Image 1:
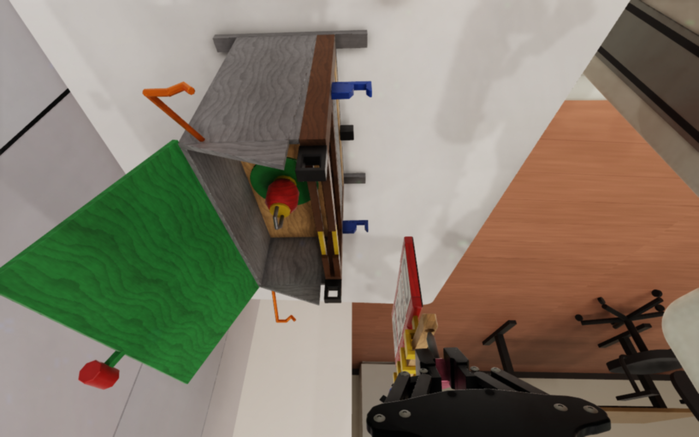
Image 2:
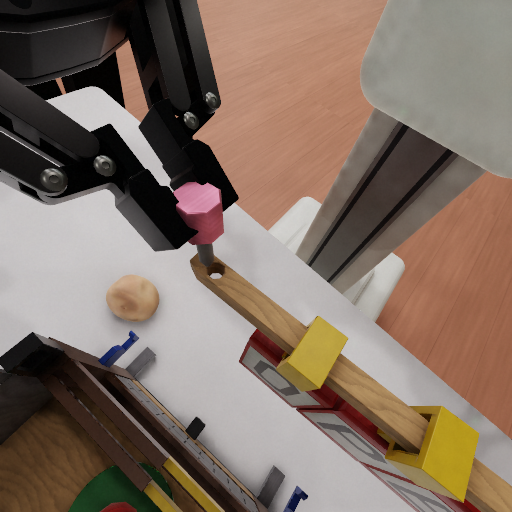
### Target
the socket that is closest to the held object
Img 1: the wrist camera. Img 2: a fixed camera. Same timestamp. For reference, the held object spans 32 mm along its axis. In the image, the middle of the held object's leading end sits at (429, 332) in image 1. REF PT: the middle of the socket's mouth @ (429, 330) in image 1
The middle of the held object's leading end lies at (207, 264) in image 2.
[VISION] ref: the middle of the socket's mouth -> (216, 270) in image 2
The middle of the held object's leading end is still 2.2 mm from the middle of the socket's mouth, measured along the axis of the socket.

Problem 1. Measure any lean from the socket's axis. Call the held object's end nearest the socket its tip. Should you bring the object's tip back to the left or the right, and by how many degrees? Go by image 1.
The right, 4.0°
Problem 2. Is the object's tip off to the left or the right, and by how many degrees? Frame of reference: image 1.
The left, 4.0°
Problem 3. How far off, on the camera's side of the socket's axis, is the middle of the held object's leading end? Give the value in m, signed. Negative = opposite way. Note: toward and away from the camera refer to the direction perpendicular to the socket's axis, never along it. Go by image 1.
+0.0032
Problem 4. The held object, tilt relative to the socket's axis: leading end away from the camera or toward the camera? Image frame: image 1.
Away
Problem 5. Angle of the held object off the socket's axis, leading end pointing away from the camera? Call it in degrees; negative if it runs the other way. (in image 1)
+7.6
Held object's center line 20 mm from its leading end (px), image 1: (436, 364)
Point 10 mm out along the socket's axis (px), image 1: (431, 346)
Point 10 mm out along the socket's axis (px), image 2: (216, 257)
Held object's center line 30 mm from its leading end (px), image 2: (197, 201)
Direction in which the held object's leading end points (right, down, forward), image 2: [-0.05, 0.59, 0.81]
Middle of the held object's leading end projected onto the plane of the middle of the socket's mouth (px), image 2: (208, 267)
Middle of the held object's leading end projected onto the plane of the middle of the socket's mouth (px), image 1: (428, 328)
